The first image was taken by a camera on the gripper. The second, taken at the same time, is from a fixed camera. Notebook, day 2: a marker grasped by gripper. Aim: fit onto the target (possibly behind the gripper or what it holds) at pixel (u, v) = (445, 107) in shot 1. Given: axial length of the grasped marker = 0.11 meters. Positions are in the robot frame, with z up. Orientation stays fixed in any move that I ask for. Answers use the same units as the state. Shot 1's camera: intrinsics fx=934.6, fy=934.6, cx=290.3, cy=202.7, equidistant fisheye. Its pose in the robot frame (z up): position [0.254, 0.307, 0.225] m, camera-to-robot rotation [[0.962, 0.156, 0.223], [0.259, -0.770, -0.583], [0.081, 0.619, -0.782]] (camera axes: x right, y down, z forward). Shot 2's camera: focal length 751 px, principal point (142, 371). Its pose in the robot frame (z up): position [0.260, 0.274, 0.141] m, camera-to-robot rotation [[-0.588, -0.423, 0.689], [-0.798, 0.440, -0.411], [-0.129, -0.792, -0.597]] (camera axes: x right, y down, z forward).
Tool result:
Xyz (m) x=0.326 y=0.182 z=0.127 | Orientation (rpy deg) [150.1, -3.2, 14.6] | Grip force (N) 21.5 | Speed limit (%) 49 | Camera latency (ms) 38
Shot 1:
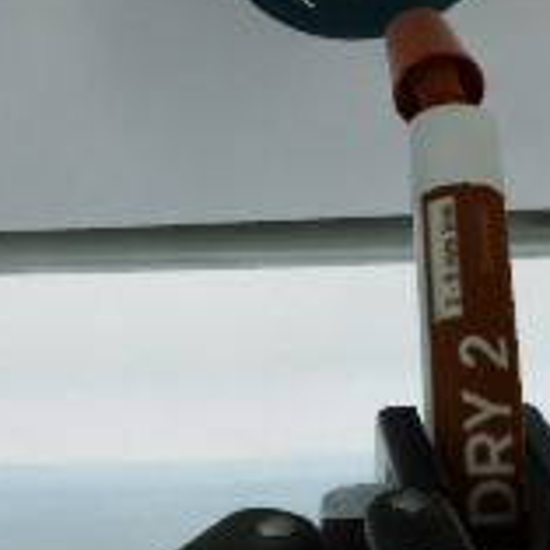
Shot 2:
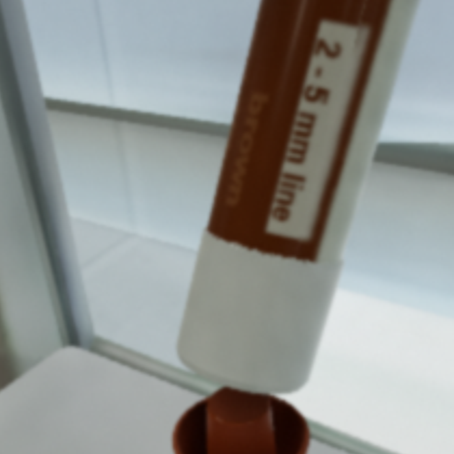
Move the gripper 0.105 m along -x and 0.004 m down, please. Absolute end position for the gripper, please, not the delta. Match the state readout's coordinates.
x=0.221 y=0.182 z=0.123

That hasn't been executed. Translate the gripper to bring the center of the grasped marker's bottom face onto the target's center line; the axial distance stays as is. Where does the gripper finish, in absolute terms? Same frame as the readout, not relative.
x=0.325 y=0.183 z=0.127
